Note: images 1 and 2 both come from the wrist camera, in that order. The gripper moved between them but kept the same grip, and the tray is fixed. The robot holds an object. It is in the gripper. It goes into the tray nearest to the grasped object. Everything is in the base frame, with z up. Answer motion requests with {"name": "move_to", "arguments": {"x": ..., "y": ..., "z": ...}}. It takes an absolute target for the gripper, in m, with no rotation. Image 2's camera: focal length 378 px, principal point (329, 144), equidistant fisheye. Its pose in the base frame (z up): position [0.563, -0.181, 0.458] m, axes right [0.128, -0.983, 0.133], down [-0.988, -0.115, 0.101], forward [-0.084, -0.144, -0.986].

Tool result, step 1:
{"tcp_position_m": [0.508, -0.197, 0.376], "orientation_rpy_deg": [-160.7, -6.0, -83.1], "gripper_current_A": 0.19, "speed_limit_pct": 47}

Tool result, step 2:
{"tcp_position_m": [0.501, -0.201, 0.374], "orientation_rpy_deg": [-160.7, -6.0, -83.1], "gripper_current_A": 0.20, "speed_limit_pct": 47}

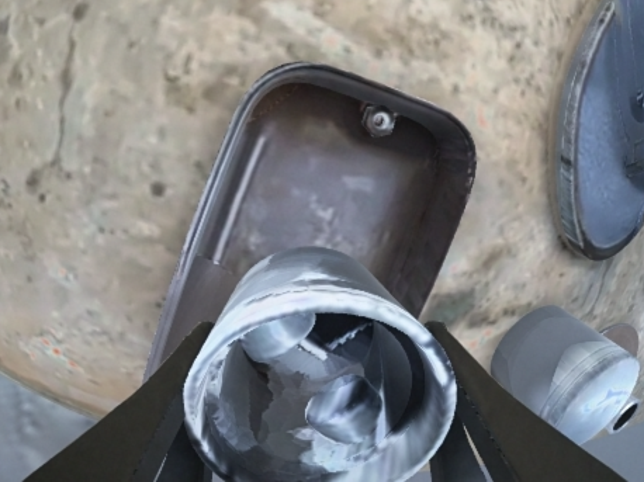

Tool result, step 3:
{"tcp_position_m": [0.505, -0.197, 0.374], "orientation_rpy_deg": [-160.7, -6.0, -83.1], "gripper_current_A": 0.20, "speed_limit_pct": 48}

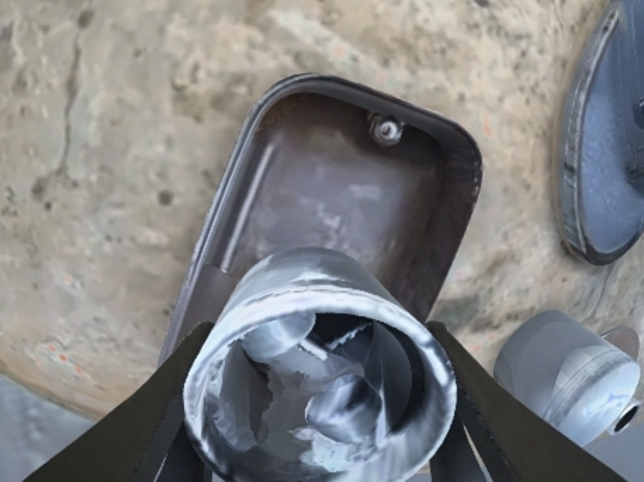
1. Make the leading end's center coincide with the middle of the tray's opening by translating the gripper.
{"name": "move_to", "arguments": {"x": 0.505, "y": -0.197, "z": 0.367}}
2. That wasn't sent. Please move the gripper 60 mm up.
{"name": "move_to", "arguments": {"x": 0.505, "y": -0.197, "z": 0.434}}
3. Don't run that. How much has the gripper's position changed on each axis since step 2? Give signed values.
[0.004, 0.004, 0.000]
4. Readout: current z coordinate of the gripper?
0.374 m
